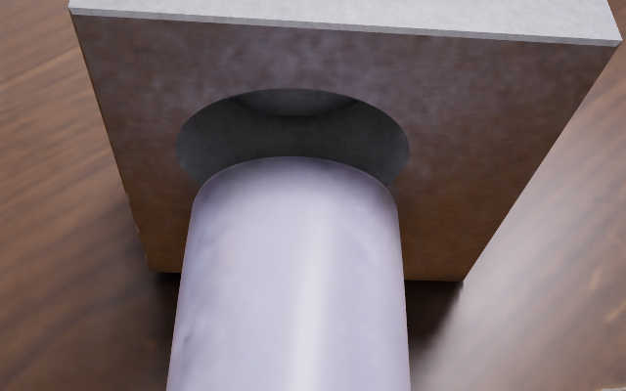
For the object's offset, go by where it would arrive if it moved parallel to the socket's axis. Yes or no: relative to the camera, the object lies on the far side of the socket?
Yes
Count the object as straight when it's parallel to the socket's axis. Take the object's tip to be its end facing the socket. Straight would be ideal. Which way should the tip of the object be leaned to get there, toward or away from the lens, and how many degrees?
Toward the lens, 3°
